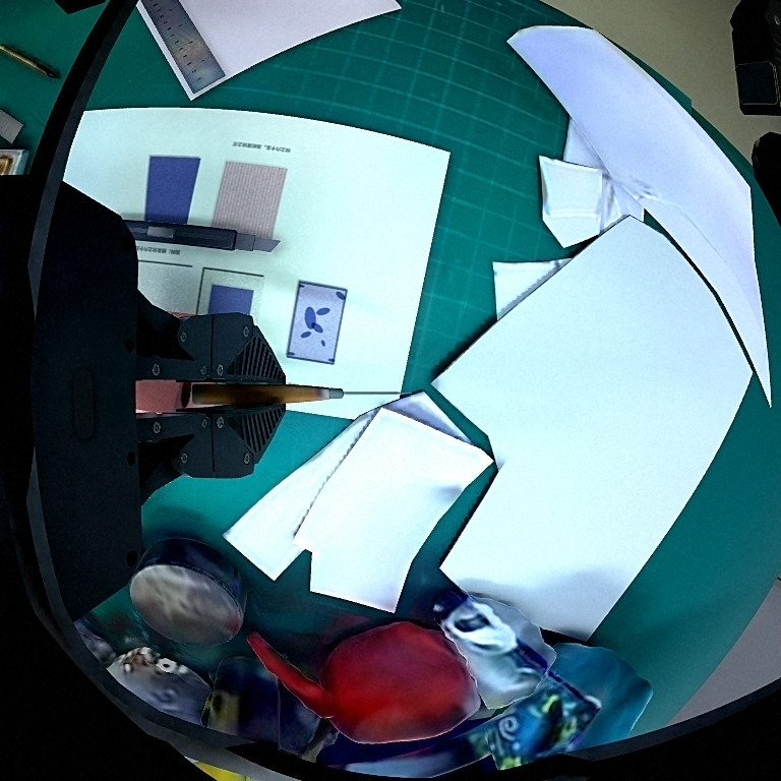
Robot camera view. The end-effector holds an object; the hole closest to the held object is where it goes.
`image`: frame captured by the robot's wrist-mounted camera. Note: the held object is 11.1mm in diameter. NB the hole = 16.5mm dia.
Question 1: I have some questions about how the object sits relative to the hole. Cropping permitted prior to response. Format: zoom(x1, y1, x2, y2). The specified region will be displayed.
zoom(150, 340, 270, 460)
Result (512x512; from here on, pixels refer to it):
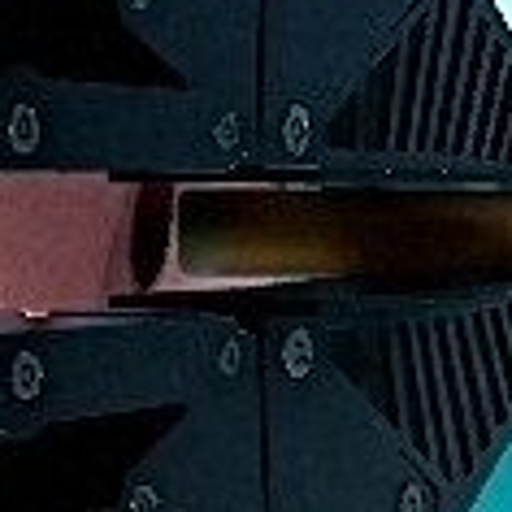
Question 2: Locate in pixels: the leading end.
(177, 233)
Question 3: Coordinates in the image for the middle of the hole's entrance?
(153, 223)
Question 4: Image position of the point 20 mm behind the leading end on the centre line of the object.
(332, 232)
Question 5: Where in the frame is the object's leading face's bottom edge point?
(178, 277)
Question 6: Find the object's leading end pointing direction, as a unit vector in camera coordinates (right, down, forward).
[-0.90, 0.00, -0.43]
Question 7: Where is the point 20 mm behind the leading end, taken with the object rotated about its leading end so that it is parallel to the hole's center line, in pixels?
(328, 255)
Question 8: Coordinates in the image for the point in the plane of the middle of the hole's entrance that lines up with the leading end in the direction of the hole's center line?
(153, 229)
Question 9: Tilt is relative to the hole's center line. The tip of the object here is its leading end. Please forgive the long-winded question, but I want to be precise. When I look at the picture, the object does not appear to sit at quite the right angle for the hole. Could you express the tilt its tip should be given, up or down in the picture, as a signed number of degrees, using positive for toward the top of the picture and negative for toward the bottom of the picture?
+8°
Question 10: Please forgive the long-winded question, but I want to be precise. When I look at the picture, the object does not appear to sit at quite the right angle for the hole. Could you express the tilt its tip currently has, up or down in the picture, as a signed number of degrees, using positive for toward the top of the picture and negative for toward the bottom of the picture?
-8°
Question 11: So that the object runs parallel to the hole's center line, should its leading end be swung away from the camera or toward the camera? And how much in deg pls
Away, 13°
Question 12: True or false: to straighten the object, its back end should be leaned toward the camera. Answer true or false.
true
